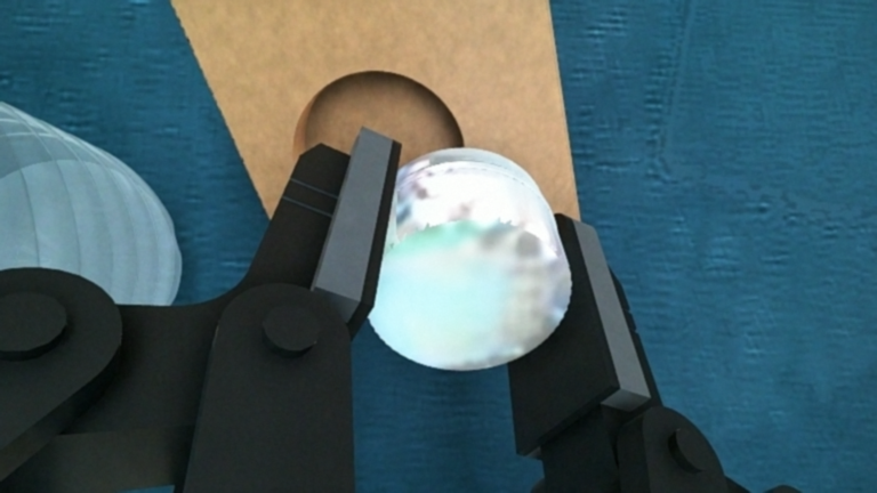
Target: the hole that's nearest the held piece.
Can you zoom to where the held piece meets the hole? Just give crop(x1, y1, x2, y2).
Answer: crop(270, 0, 730, 460)
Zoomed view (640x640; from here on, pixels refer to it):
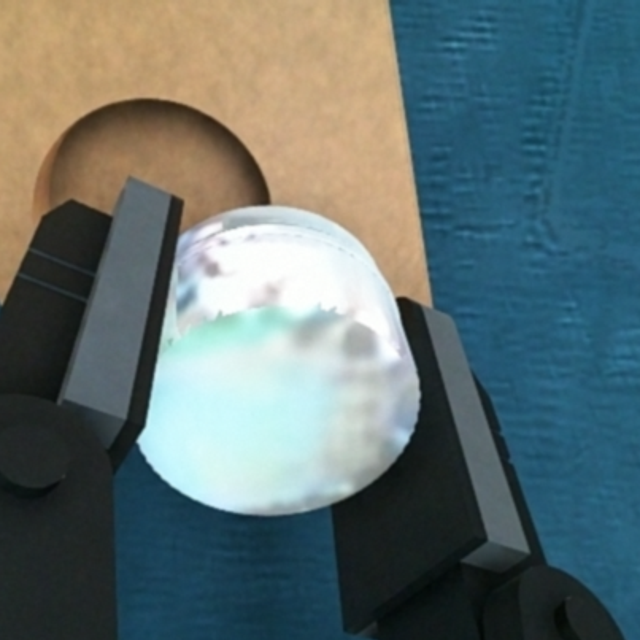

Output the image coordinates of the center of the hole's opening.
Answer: (153, 226)

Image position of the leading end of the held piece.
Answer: (263, 318)

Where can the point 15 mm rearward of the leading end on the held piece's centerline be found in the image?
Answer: (273, 396)

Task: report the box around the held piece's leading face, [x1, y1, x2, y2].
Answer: [140, 205, 385, 410]

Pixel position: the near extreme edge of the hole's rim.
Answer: (159, 98)

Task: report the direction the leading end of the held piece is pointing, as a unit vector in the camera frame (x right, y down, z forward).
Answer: [-0.04, -0.60, 0.80]

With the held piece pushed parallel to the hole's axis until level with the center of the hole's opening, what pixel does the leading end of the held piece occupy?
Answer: (255, 250)

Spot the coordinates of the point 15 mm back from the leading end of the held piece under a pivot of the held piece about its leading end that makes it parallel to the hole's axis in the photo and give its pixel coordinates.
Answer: (270, 376)

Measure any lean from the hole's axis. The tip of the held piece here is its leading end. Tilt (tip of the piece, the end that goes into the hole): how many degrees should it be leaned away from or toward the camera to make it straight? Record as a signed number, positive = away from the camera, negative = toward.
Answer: 10°

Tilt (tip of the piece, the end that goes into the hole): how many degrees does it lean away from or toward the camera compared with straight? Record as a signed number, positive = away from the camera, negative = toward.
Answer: -10°

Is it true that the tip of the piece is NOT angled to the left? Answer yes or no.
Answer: no

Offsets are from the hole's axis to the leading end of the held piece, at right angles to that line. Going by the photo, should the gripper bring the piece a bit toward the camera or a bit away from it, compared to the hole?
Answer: A bit toward the camera, 2.4 mm.

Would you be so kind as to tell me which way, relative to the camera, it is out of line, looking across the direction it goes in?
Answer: Away from the camera

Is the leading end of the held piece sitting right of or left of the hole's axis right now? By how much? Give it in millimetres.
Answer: right, 16.4 mm

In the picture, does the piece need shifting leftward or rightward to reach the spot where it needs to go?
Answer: It needs shifting leftward.
